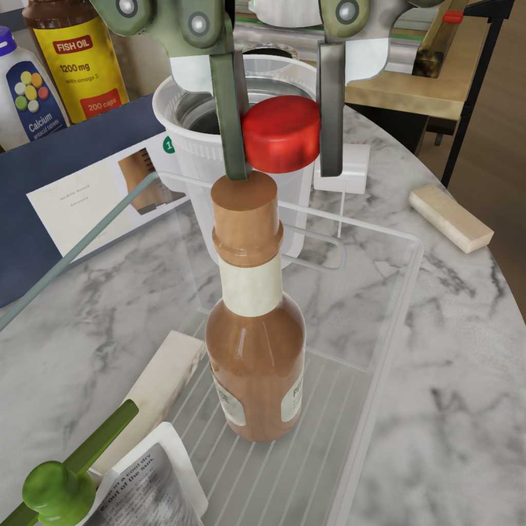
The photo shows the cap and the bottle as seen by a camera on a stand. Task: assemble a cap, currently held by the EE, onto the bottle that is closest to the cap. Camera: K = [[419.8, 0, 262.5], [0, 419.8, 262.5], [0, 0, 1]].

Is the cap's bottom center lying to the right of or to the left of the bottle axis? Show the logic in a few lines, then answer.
Bottom at (283,149), bottle at (243,189)
Gap along the axis ≈ 11.7 mm
Pushed straight on, it lands at (283,179)
Its miss has a component of 40.8 px to the right
Scale that way ≈ 2.97 px/mm
Offset = 40.8 / 2.97 = 13.7 mm
Final answer: Right

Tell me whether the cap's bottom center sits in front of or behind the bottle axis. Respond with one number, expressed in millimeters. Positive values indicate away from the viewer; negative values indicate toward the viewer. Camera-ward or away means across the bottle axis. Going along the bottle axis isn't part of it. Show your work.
Bottom at (283,149), bottle at (243,189)
Gap along the axis ≈ 11.7 mm
Pushed straight on, it lands at (283,179)
Its miss has a component of 6.7 px away from the viewer
Scale that way ≈ 1.82 px/mm
Offset = 6.7 / 1.82 = 3.7 mm
Final answer: 3.7

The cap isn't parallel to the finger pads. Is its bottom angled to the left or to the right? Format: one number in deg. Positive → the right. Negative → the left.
1

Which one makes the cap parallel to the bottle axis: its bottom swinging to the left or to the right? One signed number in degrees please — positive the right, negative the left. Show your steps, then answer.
Bottom at (283,149)
10 mm back along its center line: (280,121)
If it were straight, that would be at (282,120)
The difference has a component of 2.3 px to the left
At about 3.33 px/mm, that's 2.3 / 3.33 = 0.7 mm
Its back end leans asin(0.7 / 10) = 4° that way, so its bottom points to the right
Final answer: -4

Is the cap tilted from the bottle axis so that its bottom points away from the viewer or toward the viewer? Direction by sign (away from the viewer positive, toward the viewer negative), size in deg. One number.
0

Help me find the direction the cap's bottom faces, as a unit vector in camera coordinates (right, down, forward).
[0.12, 0.66, 0.74]
